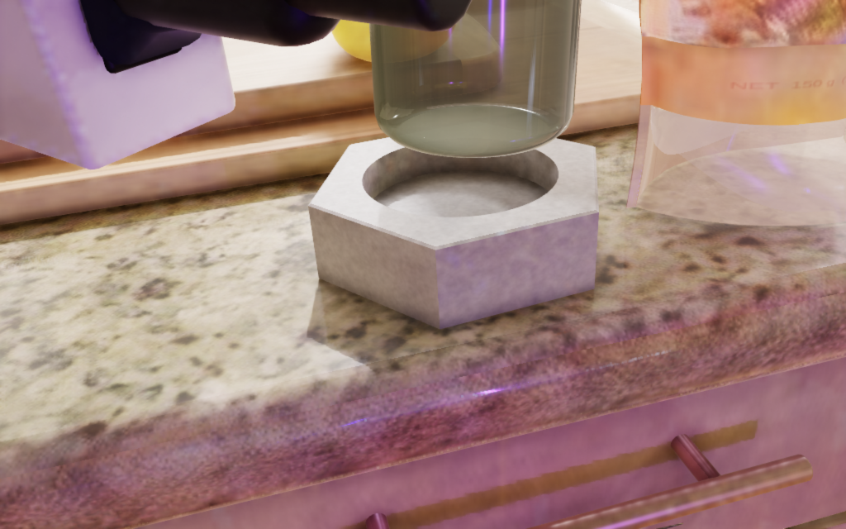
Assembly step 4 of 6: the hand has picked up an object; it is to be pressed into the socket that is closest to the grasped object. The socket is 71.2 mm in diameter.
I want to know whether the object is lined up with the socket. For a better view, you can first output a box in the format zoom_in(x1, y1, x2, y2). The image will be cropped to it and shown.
zoom_in(330, 0, 690, 360)
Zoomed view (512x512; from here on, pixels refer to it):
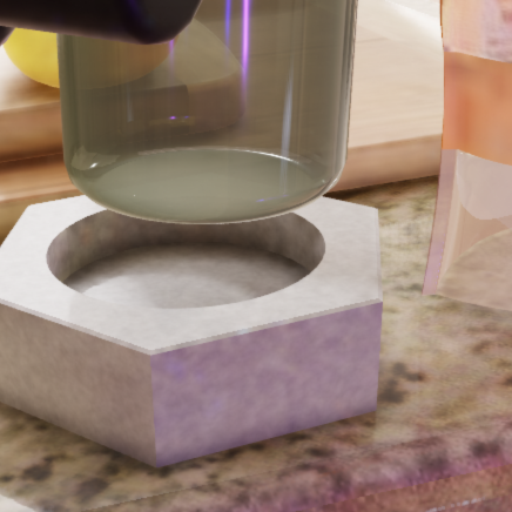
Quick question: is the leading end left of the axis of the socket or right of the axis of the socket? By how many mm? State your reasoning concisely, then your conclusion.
Leading end at (204, 183), socket at (184, 246)
Gap along the axis ≈ 16.9 mm
Pushed straight in, it lands at (205, 246)
Its miss has a component of 21.2 px right
Scale that way ≈ 3.91 px/mm
Offset = 21.2 / 3.91 = 5.4 mm
=> 5.4 mm right
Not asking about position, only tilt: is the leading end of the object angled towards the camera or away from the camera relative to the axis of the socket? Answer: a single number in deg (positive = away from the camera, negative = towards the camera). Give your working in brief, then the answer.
If it were straight, the object would be seen about 70° from end-on
It's seen about 71° from end-on
Its top leans 71 - 70 = 1° away from the camera, so its leading end points towards the camera
=> -1
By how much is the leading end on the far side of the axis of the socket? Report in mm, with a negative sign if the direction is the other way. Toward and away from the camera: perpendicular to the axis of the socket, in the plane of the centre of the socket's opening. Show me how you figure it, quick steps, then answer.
Leading end at (204, 183), socket at (184, 246)
Gap along the axis ≈ 16.9 mm
Pushed straight in, it lands at (205, 246)
Its miss has a component of 1.4 px towards the camera
Scale that way ≈ 1.56 px/mm
Offset = 1.4 / 1.56 = 0.9 mm
=> -0.9
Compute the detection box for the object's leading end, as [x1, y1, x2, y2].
[80, 146, 329, 229]
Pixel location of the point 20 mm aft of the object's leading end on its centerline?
(204, 103)
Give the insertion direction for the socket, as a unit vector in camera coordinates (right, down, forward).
[0.06, 0.86, 0.50]
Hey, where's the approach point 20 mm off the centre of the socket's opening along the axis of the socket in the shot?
(181, 171)
